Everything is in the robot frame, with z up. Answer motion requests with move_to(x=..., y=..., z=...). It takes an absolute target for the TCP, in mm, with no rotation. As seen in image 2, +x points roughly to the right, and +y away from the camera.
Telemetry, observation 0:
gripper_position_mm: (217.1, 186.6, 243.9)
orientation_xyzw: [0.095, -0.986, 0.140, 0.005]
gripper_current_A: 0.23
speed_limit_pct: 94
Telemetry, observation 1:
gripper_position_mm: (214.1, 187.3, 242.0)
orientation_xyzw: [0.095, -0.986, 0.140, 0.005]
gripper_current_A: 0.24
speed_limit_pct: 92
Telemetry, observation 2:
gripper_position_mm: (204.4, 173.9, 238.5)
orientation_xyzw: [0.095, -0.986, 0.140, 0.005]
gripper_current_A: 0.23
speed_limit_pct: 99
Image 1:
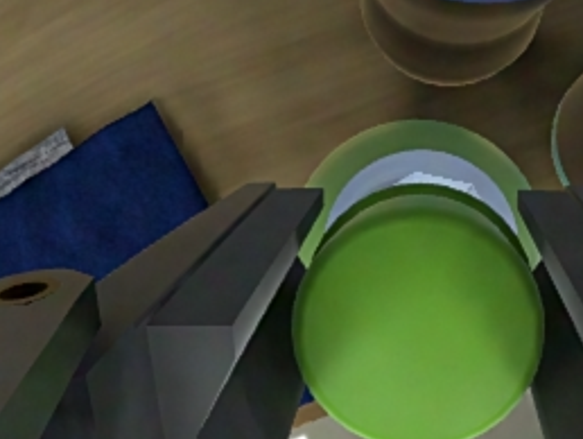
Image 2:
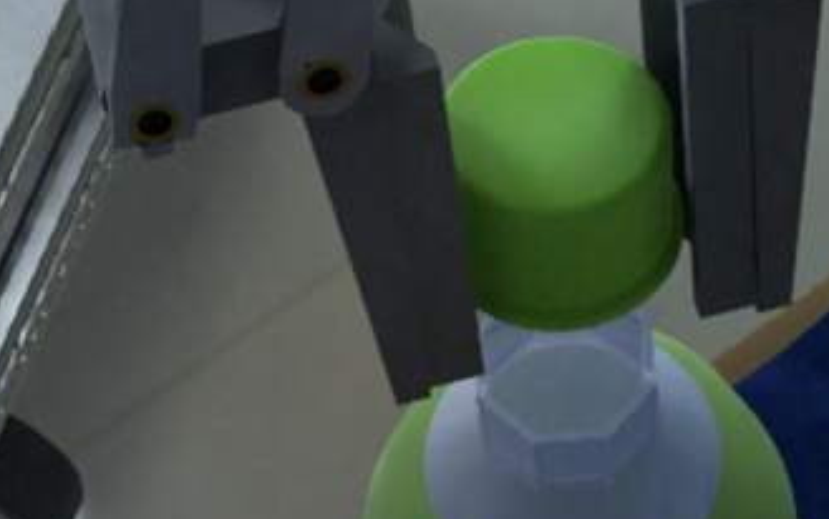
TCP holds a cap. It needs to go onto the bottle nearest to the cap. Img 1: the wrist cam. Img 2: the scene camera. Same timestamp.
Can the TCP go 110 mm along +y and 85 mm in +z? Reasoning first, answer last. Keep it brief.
Now at (204.4, 173.9, 238.5)
Move by (0.0, 110.0, 85.0)
x: 204.4 + 0.0 = 204.4
y: 173.9 + 110.0 = 283.9
z: 238.5 + 85.0 = 323.5
Answer: move_to(x=204.4, y=283.9, z=323.5)
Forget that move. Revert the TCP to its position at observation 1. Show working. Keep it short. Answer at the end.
Now at (204.4, 173.9, 238.5)
Move by (9.7, 13.4, 3.5)
x: 204.4 + 9.7 = 214.1
y: 173.9 + 13.4 = 187.3
z: 238.5 + 3.5 = 242.0
Answer: move_to(x=214.1, y=187.3, z=242.0)
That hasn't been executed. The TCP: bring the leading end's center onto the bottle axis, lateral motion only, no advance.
move_to(x=203.7, y=166.3, z=238.5)
